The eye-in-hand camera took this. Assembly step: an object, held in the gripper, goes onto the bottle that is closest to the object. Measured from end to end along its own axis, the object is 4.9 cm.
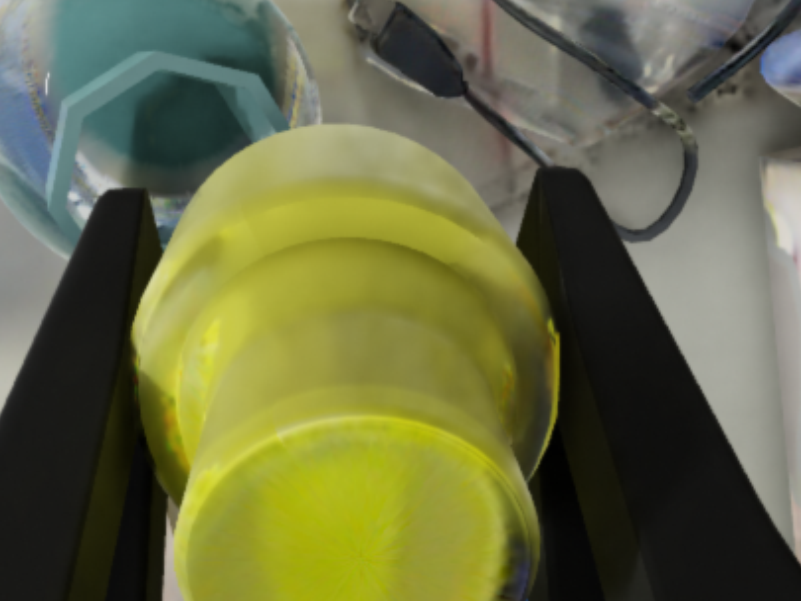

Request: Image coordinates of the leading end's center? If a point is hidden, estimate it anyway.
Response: (338, 299)
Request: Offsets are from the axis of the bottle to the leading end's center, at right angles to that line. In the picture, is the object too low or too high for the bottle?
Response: It's too low in the picture.
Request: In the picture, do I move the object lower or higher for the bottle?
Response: Move it higher in the picture.
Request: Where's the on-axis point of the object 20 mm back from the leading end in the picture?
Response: (343, 374)
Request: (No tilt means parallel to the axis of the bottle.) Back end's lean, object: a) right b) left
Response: b
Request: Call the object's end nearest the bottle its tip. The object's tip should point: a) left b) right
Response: a
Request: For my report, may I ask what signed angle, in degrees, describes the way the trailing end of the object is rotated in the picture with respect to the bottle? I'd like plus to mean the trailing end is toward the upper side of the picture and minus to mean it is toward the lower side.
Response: -4°
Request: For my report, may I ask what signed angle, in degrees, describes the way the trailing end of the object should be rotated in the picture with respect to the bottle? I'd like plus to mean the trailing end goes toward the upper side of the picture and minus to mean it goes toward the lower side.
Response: +4°
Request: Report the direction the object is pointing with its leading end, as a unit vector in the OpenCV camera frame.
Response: [-0.04, -0.27, 0.96]
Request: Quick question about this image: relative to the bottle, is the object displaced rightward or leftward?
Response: It's displaced rightward.
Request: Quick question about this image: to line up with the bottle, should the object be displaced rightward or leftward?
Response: It should be displaced leftward.
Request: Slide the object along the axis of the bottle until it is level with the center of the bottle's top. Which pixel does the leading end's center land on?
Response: (303, 272)
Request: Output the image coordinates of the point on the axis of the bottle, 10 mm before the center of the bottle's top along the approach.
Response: (196, 197)
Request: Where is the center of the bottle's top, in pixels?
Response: (182, 186)
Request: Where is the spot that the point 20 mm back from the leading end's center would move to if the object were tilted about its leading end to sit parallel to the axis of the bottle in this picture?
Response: (405, 351)
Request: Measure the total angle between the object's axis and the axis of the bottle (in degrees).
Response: 13
